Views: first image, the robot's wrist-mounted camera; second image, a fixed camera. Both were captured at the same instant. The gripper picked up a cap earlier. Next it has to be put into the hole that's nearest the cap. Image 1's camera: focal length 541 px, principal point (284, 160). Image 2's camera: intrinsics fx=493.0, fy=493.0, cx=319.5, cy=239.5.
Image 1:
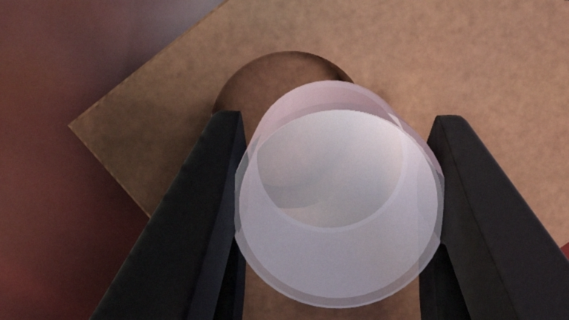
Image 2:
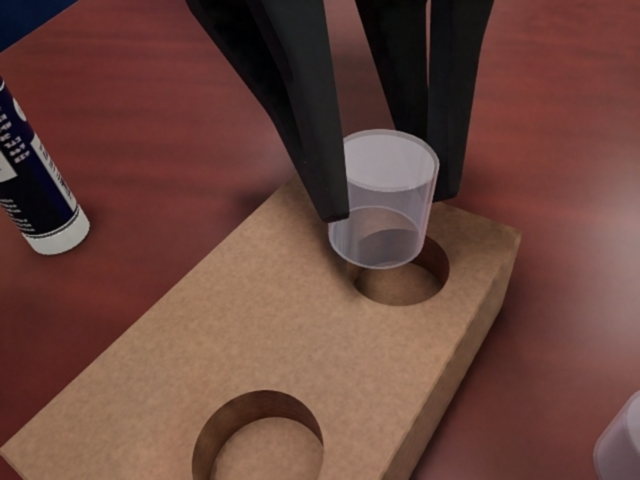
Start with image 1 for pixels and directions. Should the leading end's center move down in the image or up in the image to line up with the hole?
up

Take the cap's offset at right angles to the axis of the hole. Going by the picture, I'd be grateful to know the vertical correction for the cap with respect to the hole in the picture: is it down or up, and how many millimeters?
Up, 2.3 mm

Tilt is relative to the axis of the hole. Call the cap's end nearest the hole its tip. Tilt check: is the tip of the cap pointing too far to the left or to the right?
right

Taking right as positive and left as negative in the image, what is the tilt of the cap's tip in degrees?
6°

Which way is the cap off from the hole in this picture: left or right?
right
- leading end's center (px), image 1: (329, 159)
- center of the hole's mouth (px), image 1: (290, 132)
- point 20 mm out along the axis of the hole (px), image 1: (301, 157)
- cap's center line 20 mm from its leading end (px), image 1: (336, 199)
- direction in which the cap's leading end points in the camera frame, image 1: [0.04, -0.24, 0.97]
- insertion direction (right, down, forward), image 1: [-0.07, -0.23, 0.97]
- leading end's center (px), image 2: (375, 235)
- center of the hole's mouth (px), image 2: (397, 264)
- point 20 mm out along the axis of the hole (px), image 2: (398, 212)
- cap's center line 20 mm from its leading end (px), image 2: (382, 173)
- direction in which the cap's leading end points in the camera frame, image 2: [0.00, 0.73, 0.69]
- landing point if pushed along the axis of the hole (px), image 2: (376, 264)
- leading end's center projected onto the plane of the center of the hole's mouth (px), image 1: (319, 144)
